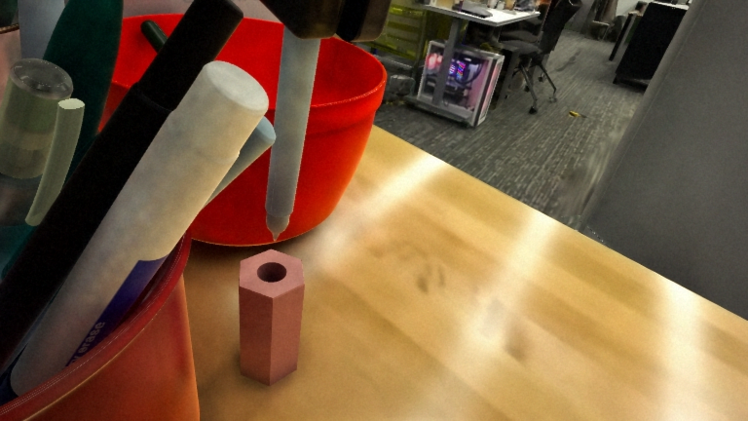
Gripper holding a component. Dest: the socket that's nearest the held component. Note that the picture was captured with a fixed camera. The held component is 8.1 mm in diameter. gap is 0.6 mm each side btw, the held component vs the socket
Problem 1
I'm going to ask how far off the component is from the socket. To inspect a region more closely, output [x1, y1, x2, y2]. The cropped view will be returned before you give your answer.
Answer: [200, 120, 360, 280]
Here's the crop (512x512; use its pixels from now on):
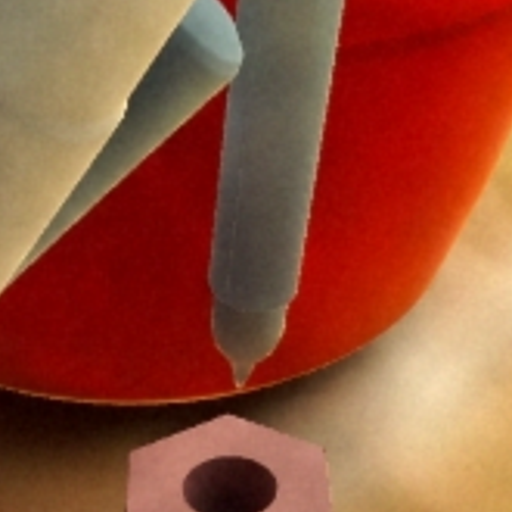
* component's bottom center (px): (239, 386)
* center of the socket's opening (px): (230, 487)
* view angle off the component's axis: 43°
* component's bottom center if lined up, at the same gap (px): (232, 417)
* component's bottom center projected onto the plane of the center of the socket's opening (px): (236, 455)
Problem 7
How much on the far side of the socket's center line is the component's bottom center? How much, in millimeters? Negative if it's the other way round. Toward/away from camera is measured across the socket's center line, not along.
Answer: 4.8
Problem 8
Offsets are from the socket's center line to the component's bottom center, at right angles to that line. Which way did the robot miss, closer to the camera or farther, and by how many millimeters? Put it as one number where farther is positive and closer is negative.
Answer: +4.8 mm
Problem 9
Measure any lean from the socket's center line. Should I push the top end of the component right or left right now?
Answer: Left
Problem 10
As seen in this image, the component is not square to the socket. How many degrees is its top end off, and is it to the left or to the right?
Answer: 4 degrees, to the right
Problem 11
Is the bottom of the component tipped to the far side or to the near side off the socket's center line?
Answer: far side
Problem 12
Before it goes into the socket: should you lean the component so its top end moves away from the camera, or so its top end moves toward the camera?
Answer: away
